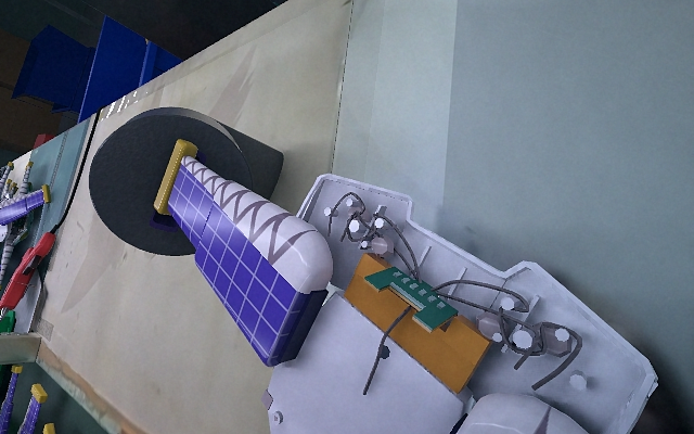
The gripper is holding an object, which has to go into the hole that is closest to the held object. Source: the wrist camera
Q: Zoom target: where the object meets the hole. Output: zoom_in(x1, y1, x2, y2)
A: zoom_in(0, 0, 400, 400)
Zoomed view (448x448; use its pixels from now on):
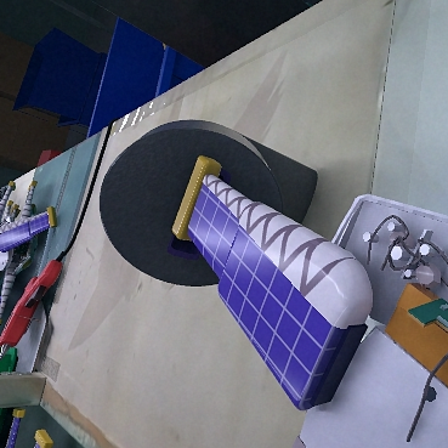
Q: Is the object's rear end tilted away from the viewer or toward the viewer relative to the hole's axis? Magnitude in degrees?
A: 4° away
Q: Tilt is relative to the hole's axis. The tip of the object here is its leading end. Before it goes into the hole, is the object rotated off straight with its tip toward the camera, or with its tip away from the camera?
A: It's rotated with its tip toward the camera.
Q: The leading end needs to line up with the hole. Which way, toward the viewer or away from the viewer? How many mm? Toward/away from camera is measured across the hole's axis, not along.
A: 11.8 mm away
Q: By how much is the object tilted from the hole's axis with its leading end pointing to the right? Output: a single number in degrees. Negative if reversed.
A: -24
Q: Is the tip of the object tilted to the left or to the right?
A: The tip is tilted to the left.
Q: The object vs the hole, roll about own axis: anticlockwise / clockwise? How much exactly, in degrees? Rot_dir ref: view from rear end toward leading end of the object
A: 1° anticlockwise
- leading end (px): (192, 195)
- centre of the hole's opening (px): (199, 213)
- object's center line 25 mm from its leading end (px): (214, 216)
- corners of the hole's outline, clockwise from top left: (201, 167), (228, 178), (197, 255), (169, 248)
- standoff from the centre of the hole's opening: 10.4 mm
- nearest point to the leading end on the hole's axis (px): (198, 219)
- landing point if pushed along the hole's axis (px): (193, 189)
